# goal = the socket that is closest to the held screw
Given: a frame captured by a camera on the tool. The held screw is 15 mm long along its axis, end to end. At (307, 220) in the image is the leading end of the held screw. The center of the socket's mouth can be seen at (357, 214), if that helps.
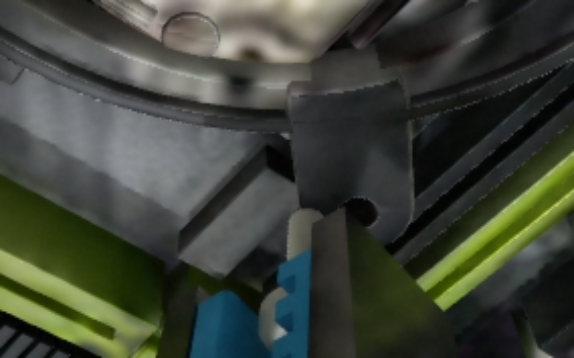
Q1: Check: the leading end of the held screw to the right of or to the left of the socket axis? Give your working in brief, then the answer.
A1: Leading end at (307, 220), socket at (357, 214)
Gap along the axis ≈ 0.5 mm
Pushed straight in, it lands at (307, 217)
Its miss has a component of 50.1 px left
Scale that way ≈ 9.53 px/mm
Offset = 50.1 / 9.53 = 5.3 mm
=> Left
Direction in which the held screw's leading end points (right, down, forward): [0.04, -0.49, 0.87]
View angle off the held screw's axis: 43°
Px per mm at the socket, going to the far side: 7.1
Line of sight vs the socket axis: 43°
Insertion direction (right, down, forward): [-0.04, -0.49, 0.87]
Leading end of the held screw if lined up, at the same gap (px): (358, 217)
